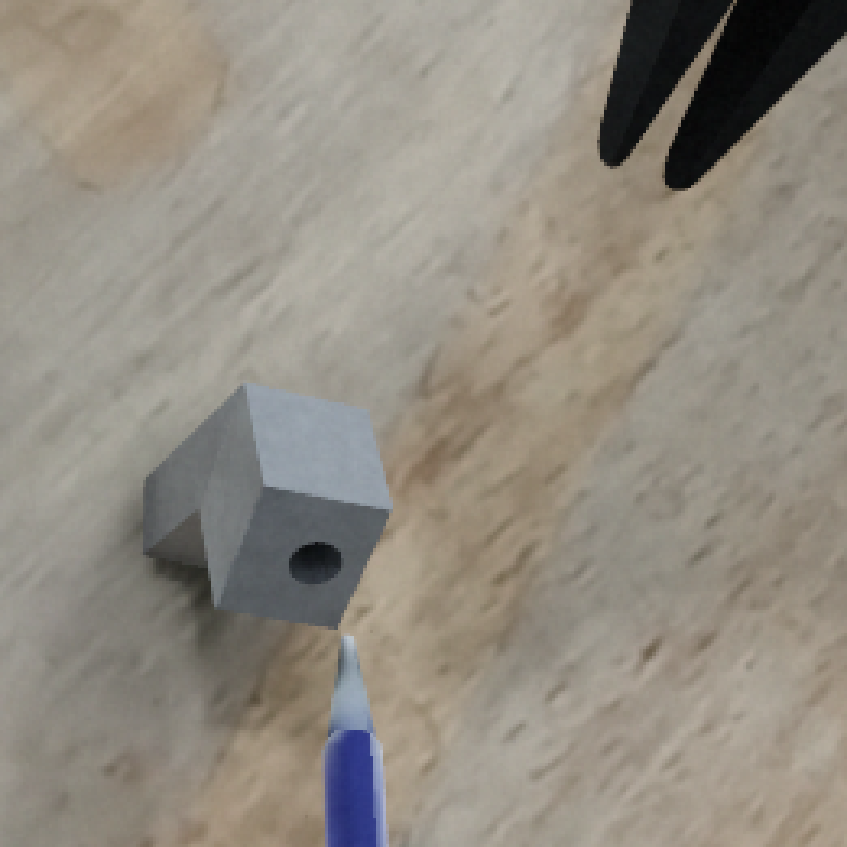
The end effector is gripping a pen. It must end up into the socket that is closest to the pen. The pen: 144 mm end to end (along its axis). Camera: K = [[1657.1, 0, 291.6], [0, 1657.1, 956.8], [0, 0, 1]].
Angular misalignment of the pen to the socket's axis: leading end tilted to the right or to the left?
right
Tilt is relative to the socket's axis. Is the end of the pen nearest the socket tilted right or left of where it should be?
right
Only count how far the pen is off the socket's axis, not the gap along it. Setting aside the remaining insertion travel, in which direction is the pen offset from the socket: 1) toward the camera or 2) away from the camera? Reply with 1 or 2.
1
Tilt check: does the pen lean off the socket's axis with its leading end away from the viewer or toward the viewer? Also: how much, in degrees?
toward, 2°
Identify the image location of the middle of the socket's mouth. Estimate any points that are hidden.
(315, 563)
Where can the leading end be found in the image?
(347, 639)
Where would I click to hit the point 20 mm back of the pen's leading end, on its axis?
(351, 730)
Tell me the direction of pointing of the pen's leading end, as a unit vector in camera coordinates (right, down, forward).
[-0.02, -0.84, 0.55]
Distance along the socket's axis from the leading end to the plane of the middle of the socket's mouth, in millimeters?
25.3 mm
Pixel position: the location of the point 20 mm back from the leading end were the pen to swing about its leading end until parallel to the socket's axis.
(366, 725)
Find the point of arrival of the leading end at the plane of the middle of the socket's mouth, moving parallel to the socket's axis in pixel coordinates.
(325, 539)
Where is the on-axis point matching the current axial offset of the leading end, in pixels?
(336, 662)
